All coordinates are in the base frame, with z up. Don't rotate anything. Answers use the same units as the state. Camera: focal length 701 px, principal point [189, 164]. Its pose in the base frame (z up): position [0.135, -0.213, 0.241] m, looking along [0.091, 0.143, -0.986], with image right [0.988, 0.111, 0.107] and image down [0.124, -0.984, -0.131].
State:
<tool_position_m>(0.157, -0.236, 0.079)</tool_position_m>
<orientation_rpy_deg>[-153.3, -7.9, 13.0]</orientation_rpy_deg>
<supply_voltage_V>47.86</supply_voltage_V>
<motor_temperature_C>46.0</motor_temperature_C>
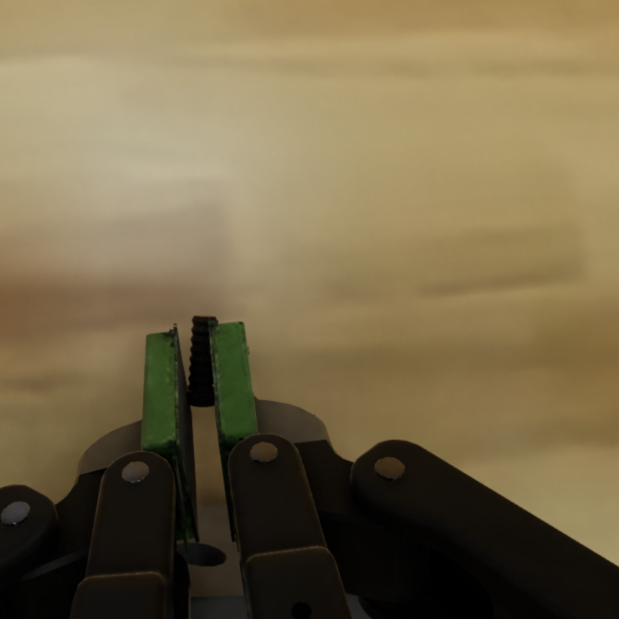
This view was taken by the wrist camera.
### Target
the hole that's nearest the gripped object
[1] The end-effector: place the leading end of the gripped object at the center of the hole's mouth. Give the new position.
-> (0.161, -0.270, 0.072)
